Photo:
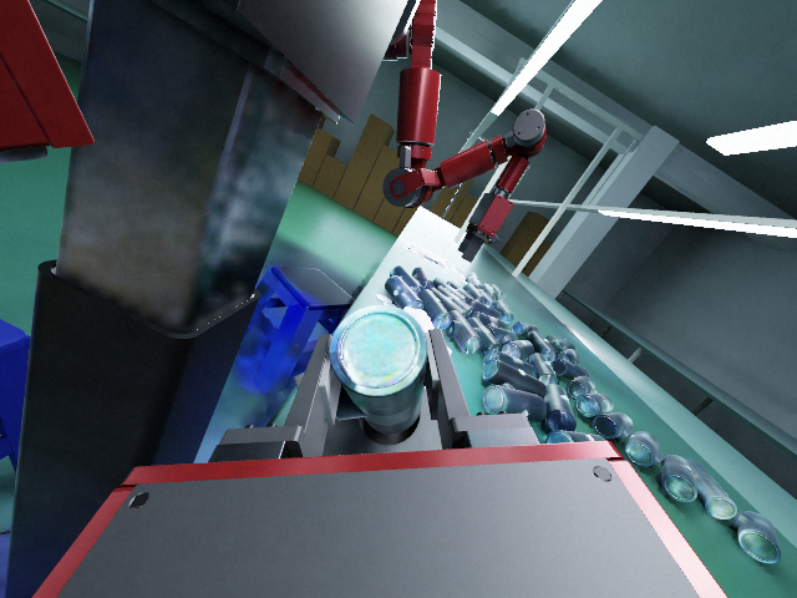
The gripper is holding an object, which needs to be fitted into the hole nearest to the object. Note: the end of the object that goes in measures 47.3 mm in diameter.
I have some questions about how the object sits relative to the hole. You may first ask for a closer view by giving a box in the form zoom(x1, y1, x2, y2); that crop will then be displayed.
zoom(280, 290, 510, 520)
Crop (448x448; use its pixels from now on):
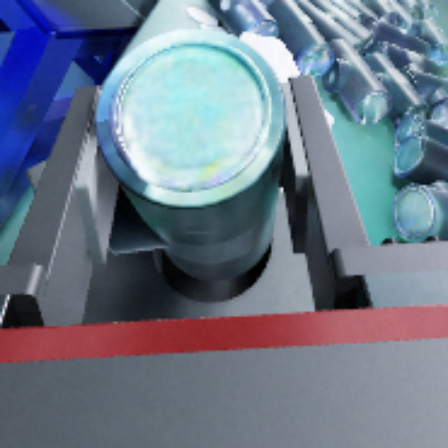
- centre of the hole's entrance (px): (212, 236)
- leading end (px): (216, 217)
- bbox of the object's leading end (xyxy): [157, 160, 274, 280]
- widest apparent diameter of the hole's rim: 126 px
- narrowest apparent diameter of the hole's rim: 119 px
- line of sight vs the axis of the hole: 16°
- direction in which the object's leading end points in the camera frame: [0.04, 0.53, 0.85]
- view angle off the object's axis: 14°
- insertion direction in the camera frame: [0.06, 0.58, 0.82]
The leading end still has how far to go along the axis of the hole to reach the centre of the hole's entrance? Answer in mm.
Can't tell exactly at this size: probably 0 to 17 mm. A closer look would settle it.
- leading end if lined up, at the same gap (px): (211, 234)
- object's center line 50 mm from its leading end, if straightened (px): (204, 172)
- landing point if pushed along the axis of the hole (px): (216, 220)
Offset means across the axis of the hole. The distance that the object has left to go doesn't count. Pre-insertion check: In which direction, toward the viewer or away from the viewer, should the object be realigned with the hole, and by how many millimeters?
Toward the viewer, 5.8 mm
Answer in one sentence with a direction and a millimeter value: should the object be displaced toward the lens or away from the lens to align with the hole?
It should be displaced 5.8 mm toward the lens.
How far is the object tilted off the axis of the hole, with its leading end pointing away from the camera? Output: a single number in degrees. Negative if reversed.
+3
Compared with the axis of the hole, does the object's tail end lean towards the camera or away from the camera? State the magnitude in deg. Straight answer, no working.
towards, 3°
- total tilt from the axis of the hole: 3°
